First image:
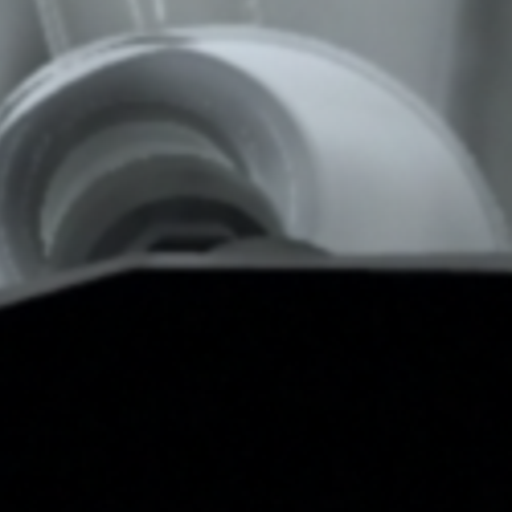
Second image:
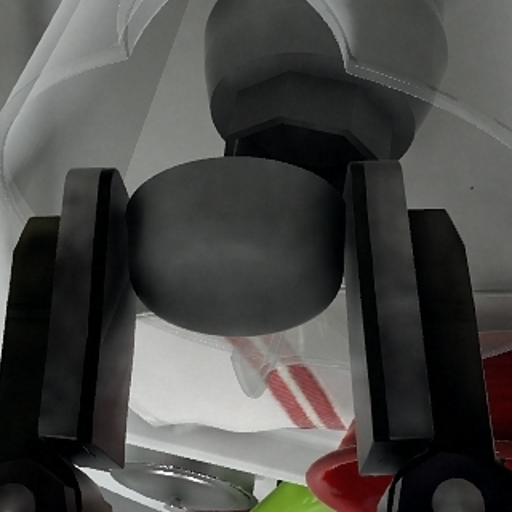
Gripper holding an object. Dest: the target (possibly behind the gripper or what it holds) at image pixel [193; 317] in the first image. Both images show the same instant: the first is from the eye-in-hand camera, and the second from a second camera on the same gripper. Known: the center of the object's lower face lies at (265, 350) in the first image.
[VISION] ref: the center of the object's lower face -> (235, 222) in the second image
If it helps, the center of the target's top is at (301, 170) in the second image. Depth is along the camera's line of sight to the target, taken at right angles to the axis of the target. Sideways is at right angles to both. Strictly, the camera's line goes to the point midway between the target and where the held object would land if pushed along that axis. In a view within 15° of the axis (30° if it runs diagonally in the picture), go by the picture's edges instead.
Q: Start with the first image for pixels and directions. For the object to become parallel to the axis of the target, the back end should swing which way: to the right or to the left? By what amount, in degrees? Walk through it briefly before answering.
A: Leading end at (265, 350)
10 mm back along its center line: (268, 380)
If it were straight, that would be at (283, 377)
The difference has a component of 14.7 px to the left
At about 8.3 px/mm, that's 14.7 / 8.3 = 1.8 mm
Its back end leans asin(1.8 / 10) = 10° that way, so its leading end points to the right
Answer: right, 10°
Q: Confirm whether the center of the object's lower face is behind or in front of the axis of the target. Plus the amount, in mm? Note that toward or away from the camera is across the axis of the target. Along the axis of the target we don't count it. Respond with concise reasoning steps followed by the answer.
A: The first image: leading end at (265, 350), target at (193, 317)
The second image: leading end at (235, 222), target at (301, 170)
Let g be the gap along the axis, d the offset away from the first image's camera, and s the offset to the right in the first image
s ≈ 6.2 mm
In the first image it looks 8.0 mm out along the axis: 0.35 g + 0.94 d - 0.05 s = 8.0
In the second image it looks 8.8 mm out along the axis: 0.83 g - 0.5 d + 0.26 s = 8.8
Solving: g = 11.4 mm, d = 4.6 mm
Answer: behind, 4.6 mm
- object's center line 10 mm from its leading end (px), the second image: (235, 285)
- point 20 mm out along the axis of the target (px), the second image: (278, 290)
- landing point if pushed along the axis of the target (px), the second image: (250, 156)
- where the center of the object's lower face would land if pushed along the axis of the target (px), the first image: (248, 322)
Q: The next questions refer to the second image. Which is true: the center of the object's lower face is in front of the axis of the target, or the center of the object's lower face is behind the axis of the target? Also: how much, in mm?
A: in front, 1.0 mm
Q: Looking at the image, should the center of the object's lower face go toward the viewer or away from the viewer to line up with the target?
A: away
